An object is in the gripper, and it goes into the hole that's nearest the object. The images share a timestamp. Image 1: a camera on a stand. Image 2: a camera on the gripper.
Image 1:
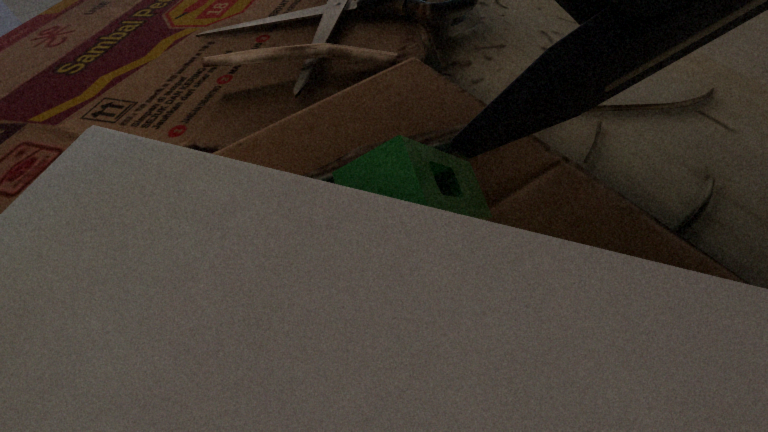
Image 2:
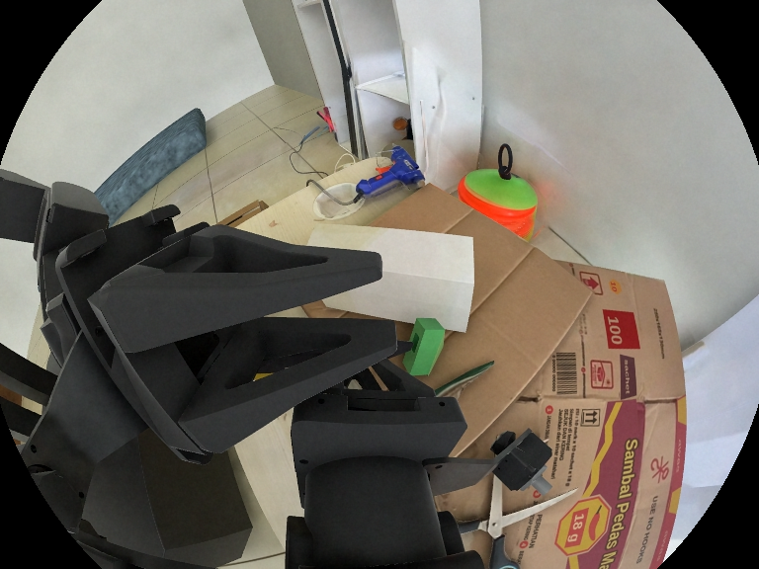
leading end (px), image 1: [456, 151]
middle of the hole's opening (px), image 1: [447, 180]
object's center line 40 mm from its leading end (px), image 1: [632, 41]
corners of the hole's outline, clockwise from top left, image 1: [427, 160], [452, 167], [464, 198], [441, 194]
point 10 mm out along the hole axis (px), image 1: [486, 161]
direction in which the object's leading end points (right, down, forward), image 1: [-0.80, 0.48, 0.36]
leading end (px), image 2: [412, 345]
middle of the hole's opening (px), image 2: [414, 342]
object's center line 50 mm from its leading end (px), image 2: [351, 353]
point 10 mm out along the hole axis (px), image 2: [403, 342]
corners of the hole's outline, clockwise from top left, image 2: [415, 331], [419, 337], [414, 353], [410, 347]
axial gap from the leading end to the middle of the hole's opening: 4.7 mm
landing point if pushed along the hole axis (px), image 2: [417, 345]
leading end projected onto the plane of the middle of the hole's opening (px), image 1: [438, 160]
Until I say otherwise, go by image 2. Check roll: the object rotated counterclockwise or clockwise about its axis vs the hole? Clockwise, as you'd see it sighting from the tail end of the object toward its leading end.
clockwise
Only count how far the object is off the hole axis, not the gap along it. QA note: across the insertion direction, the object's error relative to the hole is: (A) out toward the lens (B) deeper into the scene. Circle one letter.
A
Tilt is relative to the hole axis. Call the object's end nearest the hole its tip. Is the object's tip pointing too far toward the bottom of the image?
No
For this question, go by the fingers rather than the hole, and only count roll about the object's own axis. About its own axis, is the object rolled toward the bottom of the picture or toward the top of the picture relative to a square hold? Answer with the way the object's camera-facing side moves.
down
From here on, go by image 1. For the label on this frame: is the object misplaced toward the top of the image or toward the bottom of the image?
Top
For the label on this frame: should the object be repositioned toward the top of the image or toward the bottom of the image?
Bottom
